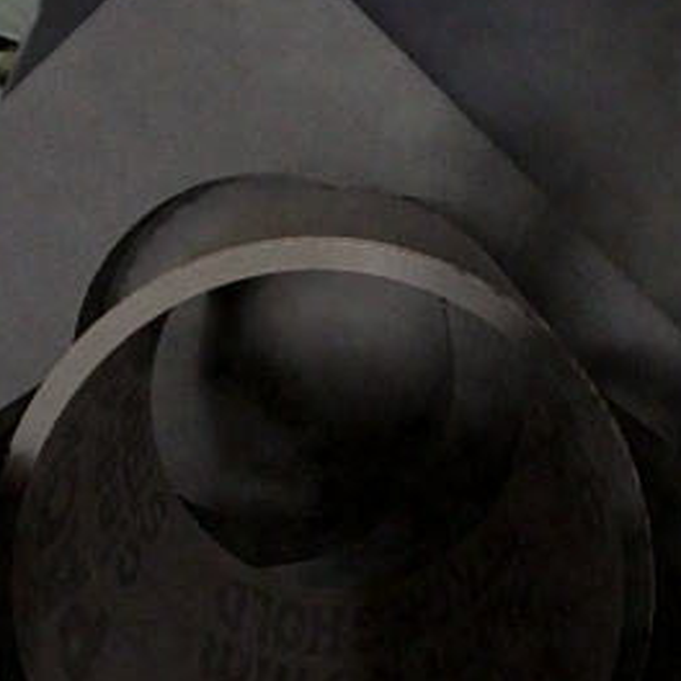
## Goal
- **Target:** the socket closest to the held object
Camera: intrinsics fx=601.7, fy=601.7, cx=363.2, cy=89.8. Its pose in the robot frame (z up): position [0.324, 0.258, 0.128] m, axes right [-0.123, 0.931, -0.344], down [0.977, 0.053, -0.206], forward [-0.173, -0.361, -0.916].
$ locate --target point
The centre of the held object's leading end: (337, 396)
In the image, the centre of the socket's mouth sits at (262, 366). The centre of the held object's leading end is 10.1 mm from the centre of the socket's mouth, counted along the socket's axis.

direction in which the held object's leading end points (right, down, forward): [0.01, 0.04, 1.00]
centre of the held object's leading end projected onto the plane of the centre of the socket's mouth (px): (339, 375)
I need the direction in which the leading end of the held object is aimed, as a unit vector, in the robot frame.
[-0.14, -0.35, -0.93]
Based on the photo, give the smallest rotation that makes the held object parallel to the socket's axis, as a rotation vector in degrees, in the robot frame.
[0, -1, 0]
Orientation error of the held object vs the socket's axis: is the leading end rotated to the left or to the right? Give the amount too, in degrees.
left, 1°
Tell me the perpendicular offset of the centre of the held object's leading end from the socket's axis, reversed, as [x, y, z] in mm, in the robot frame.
[0.2, -16.3, 6.0]
